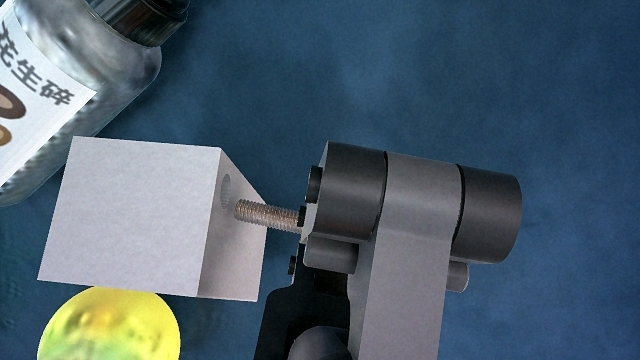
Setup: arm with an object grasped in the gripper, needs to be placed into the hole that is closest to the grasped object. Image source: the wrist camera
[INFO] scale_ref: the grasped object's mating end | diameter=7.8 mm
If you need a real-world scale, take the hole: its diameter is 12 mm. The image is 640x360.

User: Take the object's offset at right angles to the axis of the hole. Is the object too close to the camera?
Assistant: No.
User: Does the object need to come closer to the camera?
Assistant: Yes.
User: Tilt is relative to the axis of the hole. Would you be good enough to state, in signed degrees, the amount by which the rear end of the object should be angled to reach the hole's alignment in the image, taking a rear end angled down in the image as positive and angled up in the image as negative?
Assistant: -7°
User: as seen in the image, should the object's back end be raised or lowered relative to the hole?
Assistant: it should be raised.
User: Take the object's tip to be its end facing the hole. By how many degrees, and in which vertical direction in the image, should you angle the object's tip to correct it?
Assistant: 7° down
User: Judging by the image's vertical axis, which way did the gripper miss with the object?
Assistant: Down
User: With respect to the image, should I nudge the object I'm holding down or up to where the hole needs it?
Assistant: up
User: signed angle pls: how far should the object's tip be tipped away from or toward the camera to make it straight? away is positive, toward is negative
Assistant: +4°
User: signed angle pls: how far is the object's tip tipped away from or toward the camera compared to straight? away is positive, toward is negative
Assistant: -4°
